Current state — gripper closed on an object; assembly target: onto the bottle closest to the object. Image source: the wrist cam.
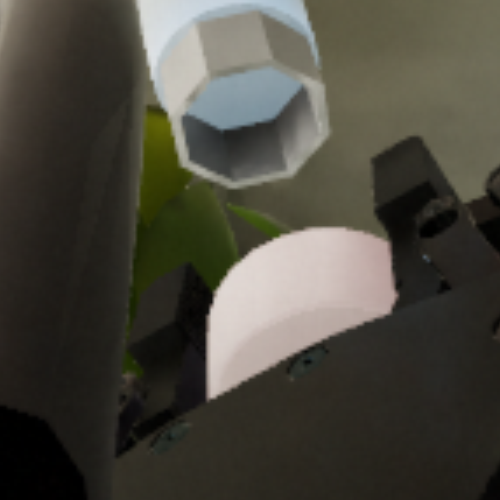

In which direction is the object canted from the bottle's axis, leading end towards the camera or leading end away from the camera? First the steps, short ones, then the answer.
Leading end at [323, 326]
10 mm back along its center line: [330, 373]
If it were straight, that would be at [340, 385]
The difference has a component of 11.9 px towards the camera
At about 5.15 px/mm, that's 11.9 / 5.15 = 2.3 mm
Its tail end leans asin(2.3 / 10) = 13° that way, so its leading end points away from the camera
=> Away

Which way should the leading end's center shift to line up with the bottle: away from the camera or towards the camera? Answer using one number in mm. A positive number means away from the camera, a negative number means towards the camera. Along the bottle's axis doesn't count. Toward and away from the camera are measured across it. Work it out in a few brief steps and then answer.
Leading end at [323, 326], bottle at [251, 126]
Gap along the axis ≈ 37.3 mm
Pushed straight on, it lands at [273, 145]
Its miss has a component of 24.2 px away from the camera
Scale that way ≈ 5.1 px/mm
Offset = 24.2 / 5.1 = 4.7 mm
=> -4.7

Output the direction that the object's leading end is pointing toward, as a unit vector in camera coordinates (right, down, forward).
[-0.09, -0.46, 0.89]

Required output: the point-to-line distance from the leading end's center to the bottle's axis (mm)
5.3
